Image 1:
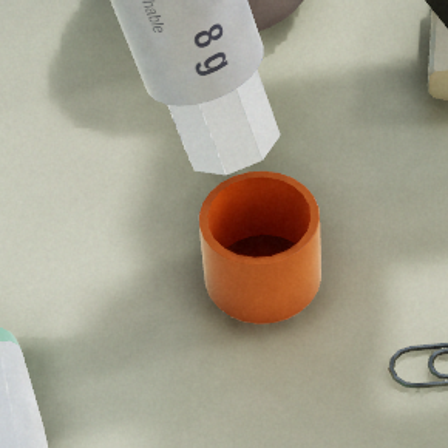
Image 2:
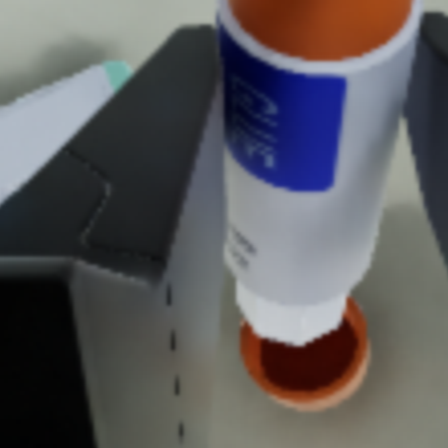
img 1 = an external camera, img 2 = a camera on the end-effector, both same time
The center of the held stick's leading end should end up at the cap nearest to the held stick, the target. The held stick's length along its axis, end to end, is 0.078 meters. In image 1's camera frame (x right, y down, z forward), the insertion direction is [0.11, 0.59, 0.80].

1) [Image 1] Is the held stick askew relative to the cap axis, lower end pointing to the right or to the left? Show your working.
Lower end at [232, 142]
20 mm back along its center line: [197, 50]
If it were straight, that would be at [226, 61]
The difference has a component of 27.8 px to the left
At about 6.15 px/mm, that's 27.8 / 6.15 = 4.5 mm
Its back end leans asin(4.5 / 20) = 13° that way, so its lower end points to the right
So: right
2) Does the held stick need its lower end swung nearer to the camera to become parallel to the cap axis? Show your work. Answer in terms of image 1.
Lower end at [232, 142]
20 mm back along its center line: [197, 50]
If it were straight, that would be at [226, 61]
The difference has a component of 17.3 px further from the camera
At about 4.48 px/mm, that's 17.3 / 4.48 = 3.9 mm
Its back end leans asin(3.9 / 20) = 11° that way, so its lower end points nearer to the camera
So: no
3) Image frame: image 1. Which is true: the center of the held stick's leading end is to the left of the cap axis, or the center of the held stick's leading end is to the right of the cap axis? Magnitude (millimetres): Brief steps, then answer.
Lower end at [232, 142], cap at [259, 216]
Gap along the axis ≈ 19.4 mm
Pushed straight in, it lands at [238, 214]
Its miss has a component of 20.8 px to the left
Scale that way ≈ 5.64 px/mm
Offset = 20.8 / 5.64 = 3.7 mm
So: 3.7 mm left
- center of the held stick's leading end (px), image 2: [292, 295]
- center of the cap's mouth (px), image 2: [303, 339]
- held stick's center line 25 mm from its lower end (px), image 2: [301, 207]
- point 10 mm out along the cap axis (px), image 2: [298, 329]
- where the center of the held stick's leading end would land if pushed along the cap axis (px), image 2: [302, 317]
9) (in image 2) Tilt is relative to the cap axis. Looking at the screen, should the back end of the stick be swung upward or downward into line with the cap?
downward
